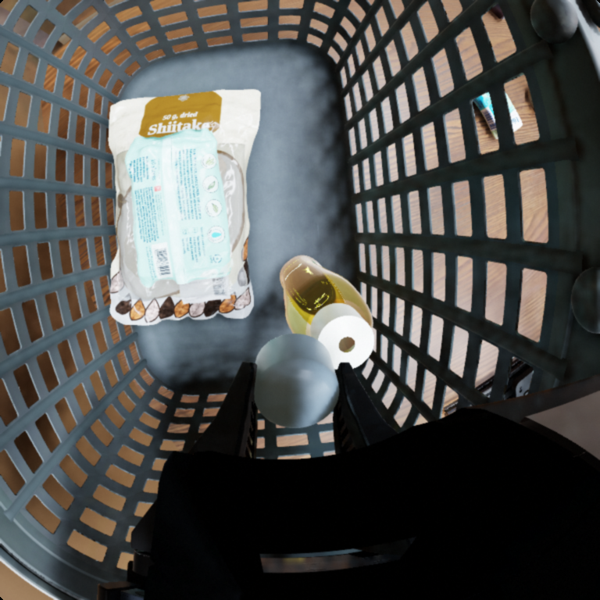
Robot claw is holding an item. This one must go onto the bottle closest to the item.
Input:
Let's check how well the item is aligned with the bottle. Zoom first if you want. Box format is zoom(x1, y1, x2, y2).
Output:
zoom(170, 210, 460, 500)
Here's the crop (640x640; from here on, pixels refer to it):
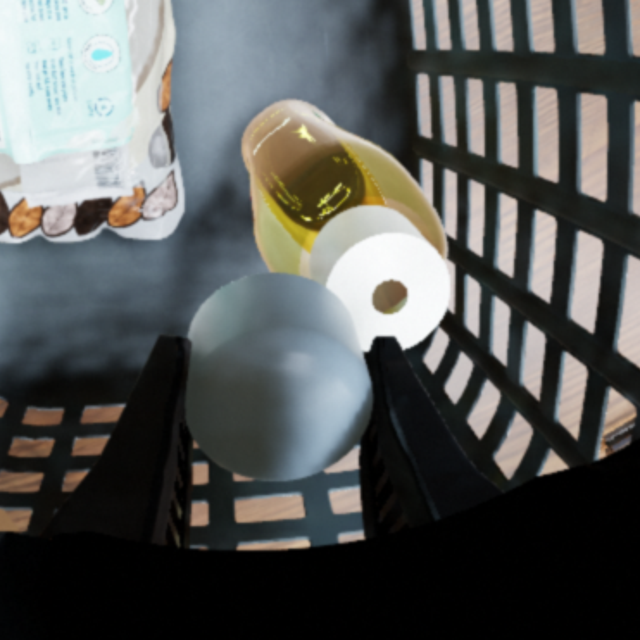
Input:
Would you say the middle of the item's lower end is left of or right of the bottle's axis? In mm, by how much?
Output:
26.1 mm left
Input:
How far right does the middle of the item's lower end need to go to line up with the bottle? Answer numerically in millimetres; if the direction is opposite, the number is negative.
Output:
26.1
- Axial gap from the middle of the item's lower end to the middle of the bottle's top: 7.0 mm
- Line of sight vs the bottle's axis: 26 degrees
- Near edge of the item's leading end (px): [241, 277]
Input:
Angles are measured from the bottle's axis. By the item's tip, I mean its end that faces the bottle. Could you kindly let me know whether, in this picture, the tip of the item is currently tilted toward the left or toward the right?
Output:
The tip is tilted toward the right.
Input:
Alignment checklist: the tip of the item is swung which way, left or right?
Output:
right
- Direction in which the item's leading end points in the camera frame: [-0.08, -0.34, 0.94]
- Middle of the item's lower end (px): [272, 347]
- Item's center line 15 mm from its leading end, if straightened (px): [277, 384]
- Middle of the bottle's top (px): [389, 297]
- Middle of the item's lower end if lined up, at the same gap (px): [397, 310]
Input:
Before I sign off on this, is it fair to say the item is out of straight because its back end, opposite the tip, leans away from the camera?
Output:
Yes
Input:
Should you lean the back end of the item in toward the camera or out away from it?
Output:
toward
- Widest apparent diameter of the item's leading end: 169 px
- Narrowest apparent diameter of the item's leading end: 140 px
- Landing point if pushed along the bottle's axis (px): [270, 332]
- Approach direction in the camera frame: [-0.08, -0.23, 0.97]
